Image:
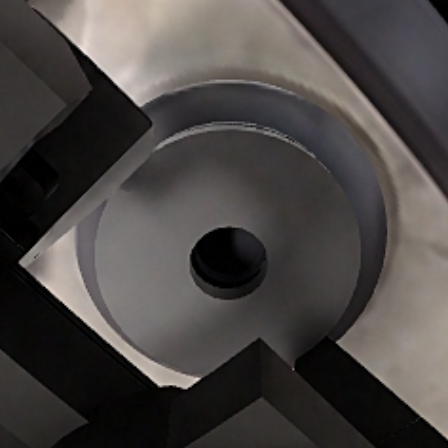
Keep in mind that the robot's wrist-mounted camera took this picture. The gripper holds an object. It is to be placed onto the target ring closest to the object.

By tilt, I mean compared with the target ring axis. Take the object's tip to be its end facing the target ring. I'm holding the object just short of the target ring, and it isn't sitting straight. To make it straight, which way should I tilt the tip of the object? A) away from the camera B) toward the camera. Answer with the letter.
A
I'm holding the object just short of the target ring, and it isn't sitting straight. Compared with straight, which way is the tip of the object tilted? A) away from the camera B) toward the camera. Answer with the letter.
B
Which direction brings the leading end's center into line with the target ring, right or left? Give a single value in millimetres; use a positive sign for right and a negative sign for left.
0.5
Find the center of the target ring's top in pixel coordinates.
(229, 248)
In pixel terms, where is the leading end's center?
(227, 254)
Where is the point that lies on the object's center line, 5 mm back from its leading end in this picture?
(228, 260)
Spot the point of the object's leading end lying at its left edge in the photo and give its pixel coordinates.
(99, 252)
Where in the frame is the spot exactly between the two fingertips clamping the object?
(233, 260)
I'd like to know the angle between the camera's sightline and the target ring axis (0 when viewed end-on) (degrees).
17°
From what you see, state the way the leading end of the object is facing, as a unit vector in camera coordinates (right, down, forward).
[0.02, -0.40, 0.92]
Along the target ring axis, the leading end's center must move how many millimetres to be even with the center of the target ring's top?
6.7 mm
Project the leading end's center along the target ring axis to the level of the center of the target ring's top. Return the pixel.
(228, 247)
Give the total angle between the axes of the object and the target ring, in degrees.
5°
